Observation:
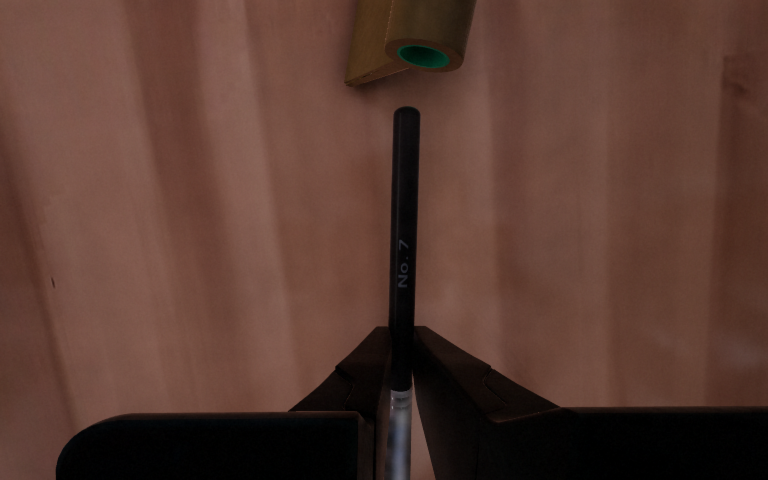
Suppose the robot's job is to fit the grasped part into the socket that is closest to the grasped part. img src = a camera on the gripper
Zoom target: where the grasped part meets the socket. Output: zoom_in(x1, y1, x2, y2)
zoom_in(280, 0, 540, 260)
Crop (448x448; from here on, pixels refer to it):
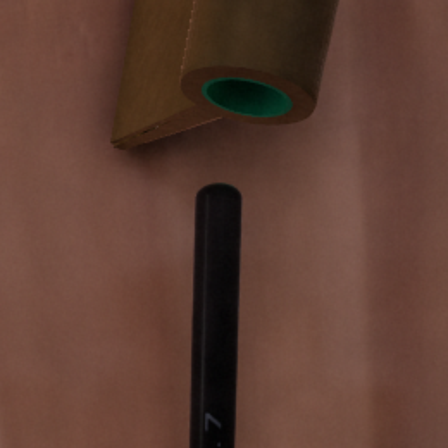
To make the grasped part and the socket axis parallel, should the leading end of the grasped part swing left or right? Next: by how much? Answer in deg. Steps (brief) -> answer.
Leading end at (219, 183)
30 mm back along its center line: (213, 380)
If it were straight, that would be at (180, 378)
The difference has a component of 33.7 px right
At about 6.27 px/mm, that's 33.7 / 6.27 = 5.4 mm
Its tail end leans asin(5.4 / 30) = 10° that way, so its leading end points left
Answer: Right, 10°
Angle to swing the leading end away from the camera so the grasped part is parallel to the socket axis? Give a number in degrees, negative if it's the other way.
4
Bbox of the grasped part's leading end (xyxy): [196, 179, 241, 186]
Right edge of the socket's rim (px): (286, 106)
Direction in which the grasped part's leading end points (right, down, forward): [0.01, -0.98, -0.22]
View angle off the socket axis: 70°
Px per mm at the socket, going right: 6.8
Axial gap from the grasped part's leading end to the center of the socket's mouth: 12.3 mm
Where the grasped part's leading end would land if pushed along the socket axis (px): (236, 96)
